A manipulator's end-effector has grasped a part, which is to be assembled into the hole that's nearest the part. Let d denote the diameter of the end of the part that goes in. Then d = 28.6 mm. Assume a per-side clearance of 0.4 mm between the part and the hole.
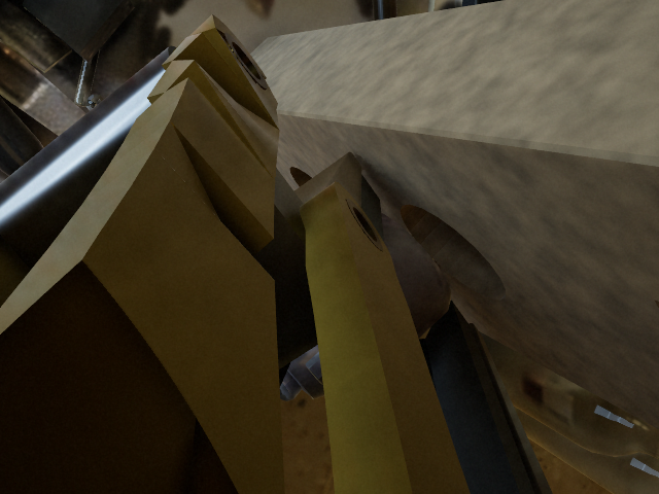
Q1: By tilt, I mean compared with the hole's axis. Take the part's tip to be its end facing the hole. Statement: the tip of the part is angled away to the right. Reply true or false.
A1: true
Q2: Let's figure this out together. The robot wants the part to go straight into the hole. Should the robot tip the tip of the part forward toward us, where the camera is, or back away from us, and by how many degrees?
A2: Forward toward us, 2.8 degrees.
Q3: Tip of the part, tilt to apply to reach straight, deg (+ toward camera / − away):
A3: 2.8°
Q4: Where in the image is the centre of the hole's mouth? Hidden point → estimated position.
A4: [451, 252]
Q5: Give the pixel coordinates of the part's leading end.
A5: [407, 256]
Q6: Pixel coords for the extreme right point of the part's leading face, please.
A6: [452, 303]
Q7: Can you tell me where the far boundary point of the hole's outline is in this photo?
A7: [438, 264]
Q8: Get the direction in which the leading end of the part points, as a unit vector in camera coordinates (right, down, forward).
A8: [0.74, -0.65, 0.19]
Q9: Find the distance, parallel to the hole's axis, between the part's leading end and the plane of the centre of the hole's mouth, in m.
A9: 0.0072 m
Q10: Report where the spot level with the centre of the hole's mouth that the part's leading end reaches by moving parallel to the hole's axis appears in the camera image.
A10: [429, 232]
